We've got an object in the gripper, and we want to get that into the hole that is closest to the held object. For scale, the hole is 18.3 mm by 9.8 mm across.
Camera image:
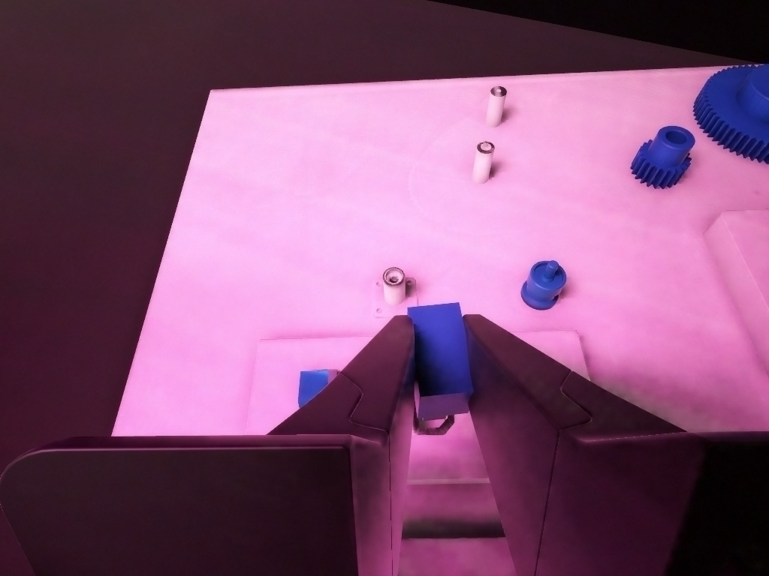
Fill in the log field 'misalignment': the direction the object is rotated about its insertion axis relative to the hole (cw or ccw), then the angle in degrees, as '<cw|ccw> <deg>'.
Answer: ccw 5

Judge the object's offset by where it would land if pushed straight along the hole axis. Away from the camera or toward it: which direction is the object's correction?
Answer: Away from the camera.

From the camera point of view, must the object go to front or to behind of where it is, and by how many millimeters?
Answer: To behind, 7.6 mm

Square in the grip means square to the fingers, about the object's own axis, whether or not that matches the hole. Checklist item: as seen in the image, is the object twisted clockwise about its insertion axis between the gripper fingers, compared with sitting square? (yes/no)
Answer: No

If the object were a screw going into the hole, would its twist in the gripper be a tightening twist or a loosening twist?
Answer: It would be a loosening twist of 6 degrees.

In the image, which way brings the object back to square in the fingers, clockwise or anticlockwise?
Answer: clockwise
